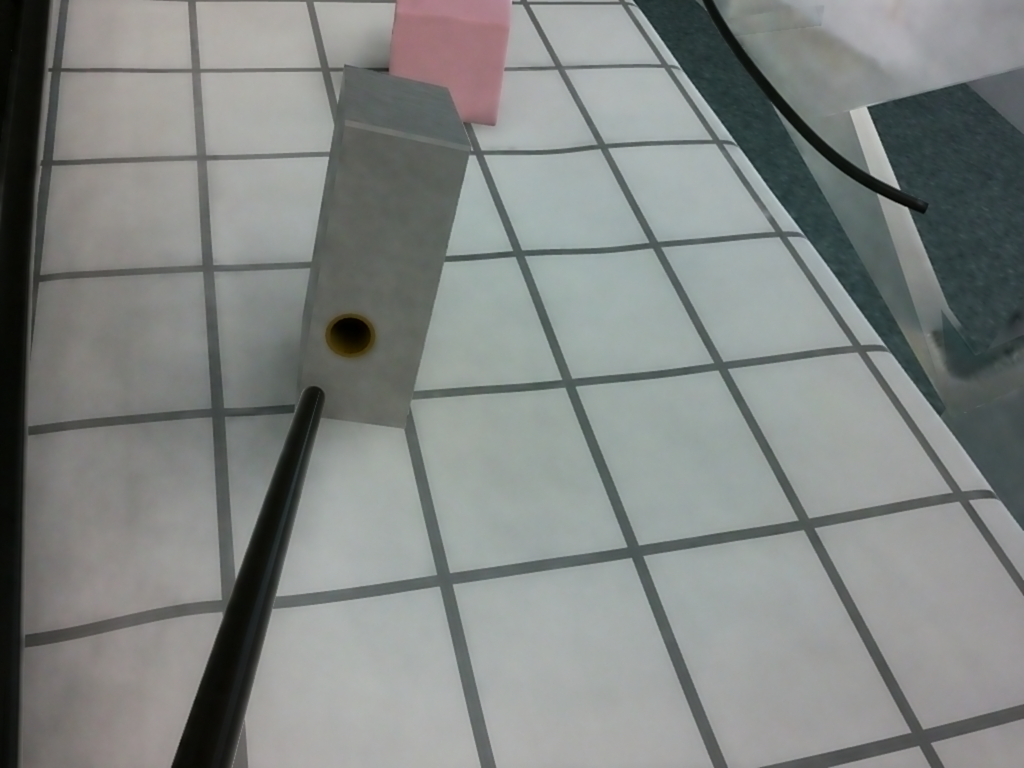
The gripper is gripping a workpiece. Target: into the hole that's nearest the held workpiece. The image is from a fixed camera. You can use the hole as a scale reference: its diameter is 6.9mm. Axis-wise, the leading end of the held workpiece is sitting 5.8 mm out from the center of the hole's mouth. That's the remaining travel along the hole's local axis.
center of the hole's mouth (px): (350, 335)
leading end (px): (314, 393)
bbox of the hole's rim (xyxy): [329, 317, 371, 353]
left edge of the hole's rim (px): (329, 335)
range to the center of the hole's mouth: 16.5 cm
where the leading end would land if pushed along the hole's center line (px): (315, 377)
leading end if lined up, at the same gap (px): (350, 351)
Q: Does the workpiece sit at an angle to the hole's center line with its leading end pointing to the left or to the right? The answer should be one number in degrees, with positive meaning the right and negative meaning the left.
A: 6.9
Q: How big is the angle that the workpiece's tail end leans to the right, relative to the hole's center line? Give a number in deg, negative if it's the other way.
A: -6.9
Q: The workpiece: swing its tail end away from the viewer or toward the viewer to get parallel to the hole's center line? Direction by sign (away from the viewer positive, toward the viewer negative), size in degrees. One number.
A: 0.6
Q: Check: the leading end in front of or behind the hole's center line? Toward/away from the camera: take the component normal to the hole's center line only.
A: behind
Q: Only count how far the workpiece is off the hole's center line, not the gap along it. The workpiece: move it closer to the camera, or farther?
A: Closer
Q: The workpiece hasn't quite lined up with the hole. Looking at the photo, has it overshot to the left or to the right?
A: It has overshot to the left.
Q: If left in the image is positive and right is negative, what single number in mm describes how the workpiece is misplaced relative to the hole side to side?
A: +5.8 mm
